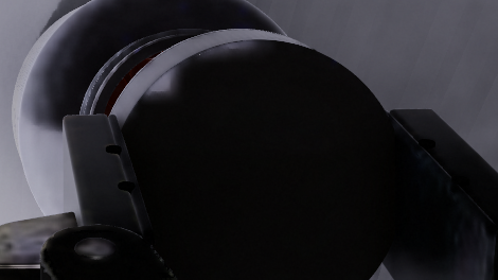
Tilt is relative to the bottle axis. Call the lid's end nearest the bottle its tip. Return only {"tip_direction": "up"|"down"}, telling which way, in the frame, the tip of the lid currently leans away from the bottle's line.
{"tip_direction": "up"}

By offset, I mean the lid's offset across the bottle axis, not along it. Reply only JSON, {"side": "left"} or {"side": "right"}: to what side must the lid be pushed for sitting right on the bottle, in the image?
{"side": "left"}

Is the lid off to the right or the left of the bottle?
It's off to the right.

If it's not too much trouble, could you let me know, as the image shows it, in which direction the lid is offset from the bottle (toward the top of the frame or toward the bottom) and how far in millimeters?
Toward the bottom of the frame, 2 mm

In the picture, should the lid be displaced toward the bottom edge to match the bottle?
No
